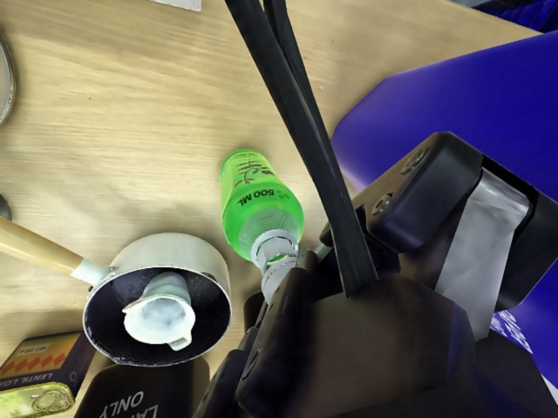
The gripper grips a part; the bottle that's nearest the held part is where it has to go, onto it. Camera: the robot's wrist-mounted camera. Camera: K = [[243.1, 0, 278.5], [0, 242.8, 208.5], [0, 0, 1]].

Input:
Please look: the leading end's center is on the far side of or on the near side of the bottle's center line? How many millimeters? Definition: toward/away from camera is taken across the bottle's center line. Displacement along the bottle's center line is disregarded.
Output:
0.6 mm to the far side
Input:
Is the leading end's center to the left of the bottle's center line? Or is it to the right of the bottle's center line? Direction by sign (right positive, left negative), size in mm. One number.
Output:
+0.1
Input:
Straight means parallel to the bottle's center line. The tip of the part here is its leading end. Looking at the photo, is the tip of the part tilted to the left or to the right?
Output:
To the left.
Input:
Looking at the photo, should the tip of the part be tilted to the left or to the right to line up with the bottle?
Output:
To the right.
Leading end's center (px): (286, 280)
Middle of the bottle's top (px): (281, 269)
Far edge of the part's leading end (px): (292, 298)
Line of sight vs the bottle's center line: 41°
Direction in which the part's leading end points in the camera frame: [-0.37, -0.34, 0.86]
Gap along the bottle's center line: 8.6 mm
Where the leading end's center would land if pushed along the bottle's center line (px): (282, 270)
